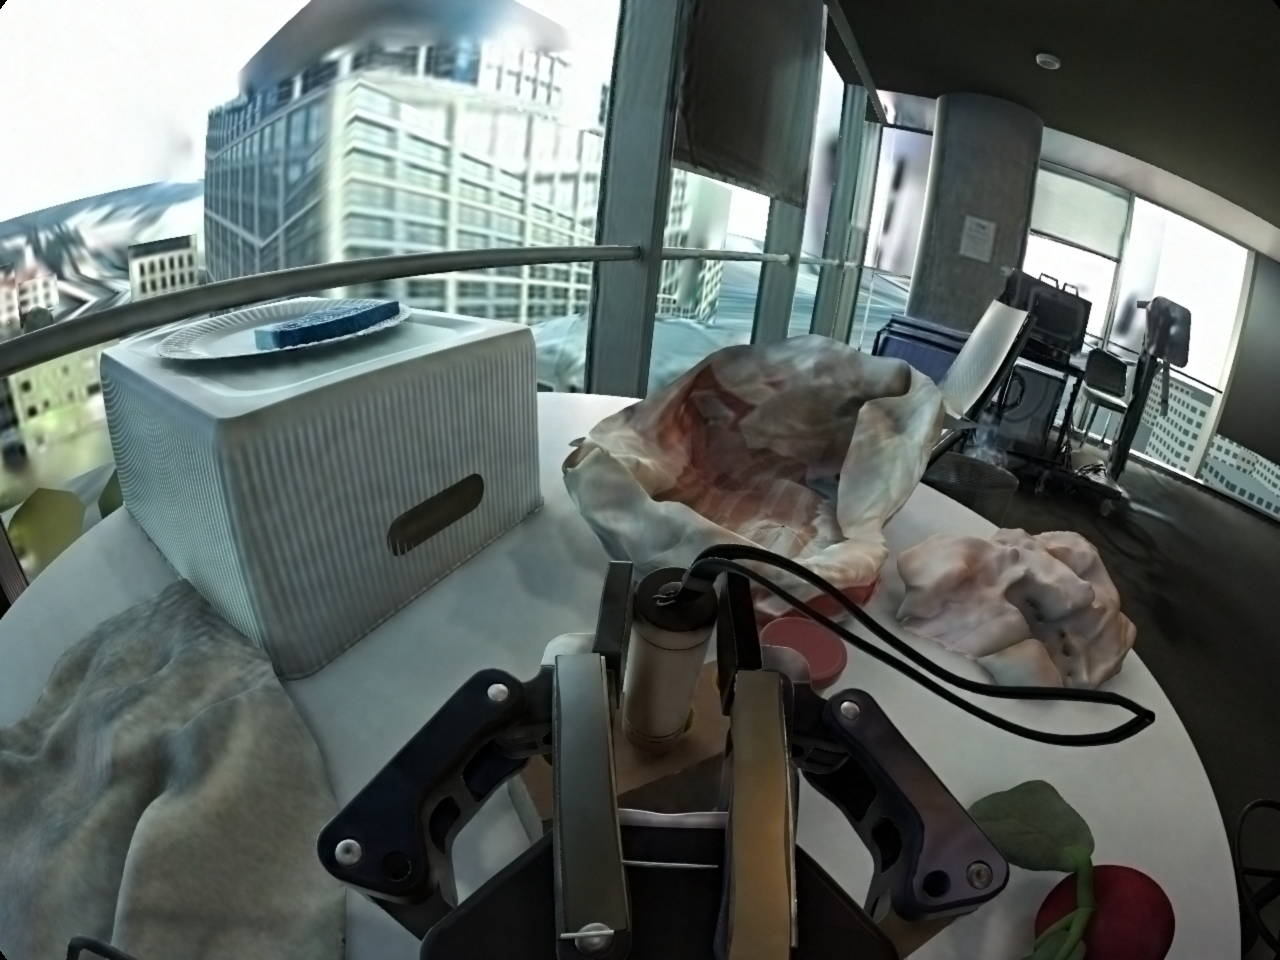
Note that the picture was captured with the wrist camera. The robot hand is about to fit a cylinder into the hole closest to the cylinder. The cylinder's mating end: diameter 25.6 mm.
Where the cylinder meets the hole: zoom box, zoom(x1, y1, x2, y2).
zoom(380, 510, 750, 880)
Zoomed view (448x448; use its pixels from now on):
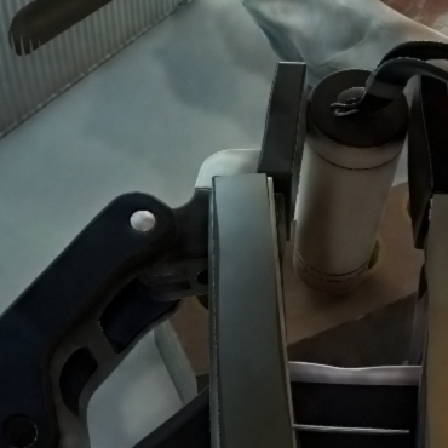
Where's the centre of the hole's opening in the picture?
(344, 247)
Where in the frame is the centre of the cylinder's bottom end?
(330, 262)
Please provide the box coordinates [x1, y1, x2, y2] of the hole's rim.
[307, 220, 379, 275]
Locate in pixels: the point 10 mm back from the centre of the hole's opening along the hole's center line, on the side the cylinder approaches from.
(347, 229)
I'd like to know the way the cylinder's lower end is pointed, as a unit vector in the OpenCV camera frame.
[-0.06, 0.78, 0.63]
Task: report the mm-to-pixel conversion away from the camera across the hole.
2.1
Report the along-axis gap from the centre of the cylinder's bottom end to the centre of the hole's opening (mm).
5.4 mm
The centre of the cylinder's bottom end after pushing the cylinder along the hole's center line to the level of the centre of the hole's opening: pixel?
(328, 271)
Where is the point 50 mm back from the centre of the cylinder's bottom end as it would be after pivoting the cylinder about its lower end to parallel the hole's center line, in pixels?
(350, 160)
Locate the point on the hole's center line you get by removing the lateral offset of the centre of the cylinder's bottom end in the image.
(346, 237)
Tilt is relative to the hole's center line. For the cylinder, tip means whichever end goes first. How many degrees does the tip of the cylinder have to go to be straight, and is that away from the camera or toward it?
12.3°, toward the camera
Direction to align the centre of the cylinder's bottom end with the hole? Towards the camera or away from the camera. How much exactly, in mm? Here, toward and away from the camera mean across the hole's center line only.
away, 12.5 mm
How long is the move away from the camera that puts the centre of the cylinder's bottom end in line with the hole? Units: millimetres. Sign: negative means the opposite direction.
12.5
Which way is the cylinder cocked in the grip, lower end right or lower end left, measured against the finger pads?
left
